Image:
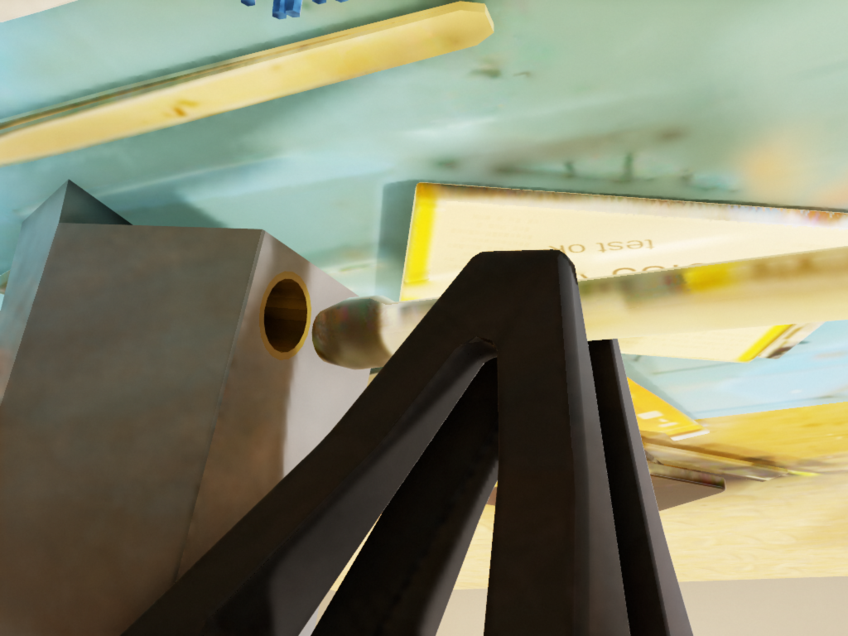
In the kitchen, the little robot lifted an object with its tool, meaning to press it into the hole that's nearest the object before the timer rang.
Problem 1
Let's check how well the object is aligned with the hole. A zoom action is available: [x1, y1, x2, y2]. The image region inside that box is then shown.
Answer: [220, 190, 500, 470]
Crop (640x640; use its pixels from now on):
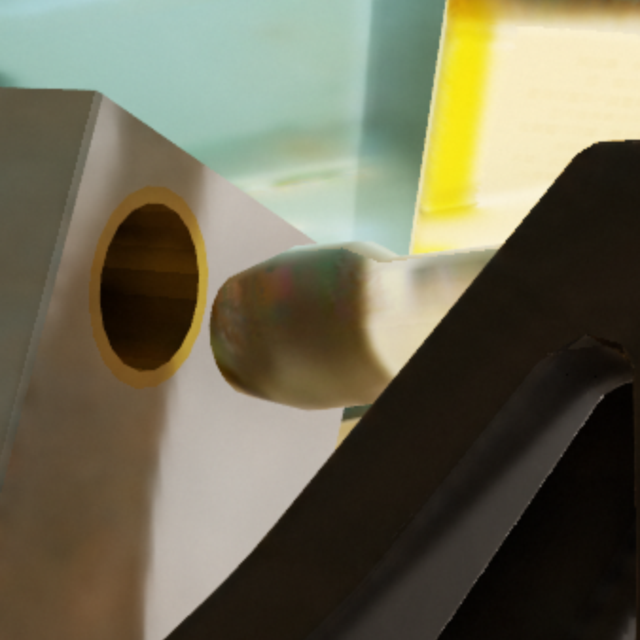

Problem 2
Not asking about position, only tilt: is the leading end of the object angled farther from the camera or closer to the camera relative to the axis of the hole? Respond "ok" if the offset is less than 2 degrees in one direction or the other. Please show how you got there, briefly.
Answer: If it were straight, the object would be seen about 58° from end-on
It's seen about 50° from end-on
Its tail end leans 58 - 50 = 8° closer to the camera, so its leading end points farther from the camera
So: Farther
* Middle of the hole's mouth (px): [151, 287]
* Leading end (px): [251, 334]
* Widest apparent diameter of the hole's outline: 169 px
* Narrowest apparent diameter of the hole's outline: 98 px
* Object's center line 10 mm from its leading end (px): [363, 322]
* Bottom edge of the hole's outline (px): [143, 372]
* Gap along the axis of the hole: 8.9 mm
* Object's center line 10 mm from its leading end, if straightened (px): [374, 345]
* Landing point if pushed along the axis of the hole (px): [147, 324]
